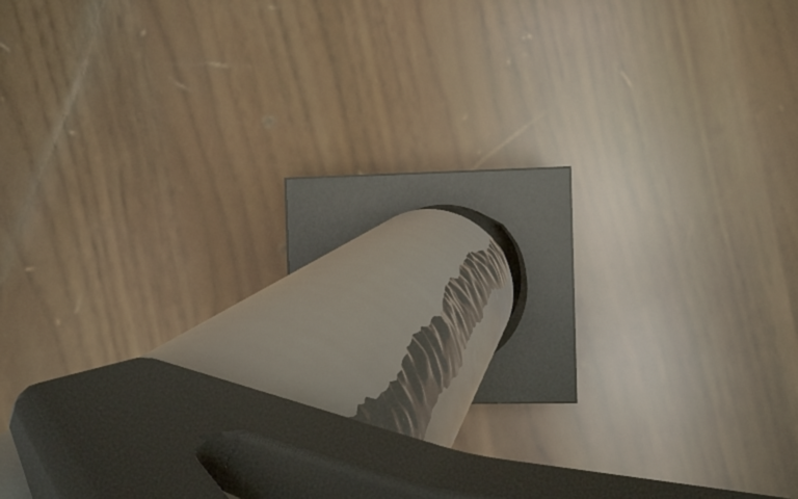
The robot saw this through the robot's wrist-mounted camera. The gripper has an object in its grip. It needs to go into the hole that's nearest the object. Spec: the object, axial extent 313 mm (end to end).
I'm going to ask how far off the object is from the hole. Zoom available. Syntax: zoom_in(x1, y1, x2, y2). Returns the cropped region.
zoom_in(320, 90, 660, 430)
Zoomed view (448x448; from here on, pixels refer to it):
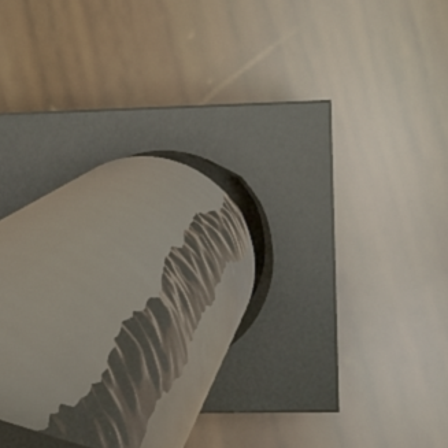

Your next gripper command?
Swing the object's back end 9° right and 10° toward the top of the picture, pivoting on its leading end. Move the object 3.1 mm right. Then push it straight in.
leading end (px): (145,263)
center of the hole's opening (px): (162,259)
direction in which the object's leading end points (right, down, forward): [0.27, -0.19, 0.95]

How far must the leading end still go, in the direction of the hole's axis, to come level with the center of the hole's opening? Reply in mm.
Hard to tell from nearly end-on: probably 0 to 19 mm. A look from the side would settle it.
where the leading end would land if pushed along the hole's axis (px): (147,260)
